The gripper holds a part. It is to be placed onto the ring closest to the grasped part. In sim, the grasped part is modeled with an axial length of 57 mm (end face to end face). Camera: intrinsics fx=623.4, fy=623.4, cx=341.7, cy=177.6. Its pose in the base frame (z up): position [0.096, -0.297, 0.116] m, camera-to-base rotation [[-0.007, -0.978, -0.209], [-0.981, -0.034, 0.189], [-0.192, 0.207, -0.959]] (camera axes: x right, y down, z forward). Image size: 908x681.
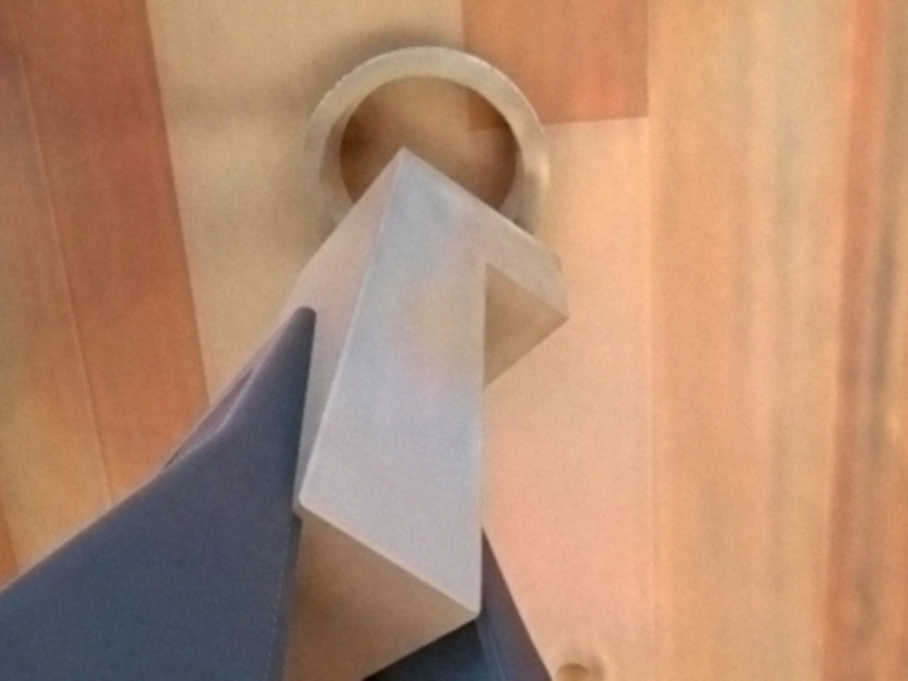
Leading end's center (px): (422, 263)
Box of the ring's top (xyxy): [299, 49, 550, 295]

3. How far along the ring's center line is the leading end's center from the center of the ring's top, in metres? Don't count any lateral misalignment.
Unclear when looking along the axis: roughly 0.0000 to 0.0100 m. A side view would help.
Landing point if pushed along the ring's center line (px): (425, 252)
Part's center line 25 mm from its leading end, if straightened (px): (408, 334)

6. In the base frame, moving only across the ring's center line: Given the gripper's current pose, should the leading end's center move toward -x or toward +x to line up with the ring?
+x

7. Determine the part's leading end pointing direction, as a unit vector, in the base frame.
[0.26, -0.02, -0.97]

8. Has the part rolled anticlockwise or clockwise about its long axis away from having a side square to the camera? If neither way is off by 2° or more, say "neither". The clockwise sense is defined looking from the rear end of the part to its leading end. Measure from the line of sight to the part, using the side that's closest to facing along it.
Clockwise

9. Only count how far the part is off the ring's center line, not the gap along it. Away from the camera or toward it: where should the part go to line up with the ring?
Toward it

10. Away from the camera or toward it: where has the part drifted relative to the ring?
Away from it

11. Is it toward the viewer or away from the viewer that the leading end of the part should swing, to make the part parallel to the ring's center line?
Away

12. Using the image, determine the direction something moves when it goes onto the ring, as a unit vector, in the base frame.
[0.00, 0.00, -1.00]

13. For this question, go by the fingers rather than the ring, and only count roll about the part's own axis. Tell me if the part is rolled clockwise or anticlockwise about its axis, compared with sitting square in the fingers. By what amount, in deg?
6° anticlockwise
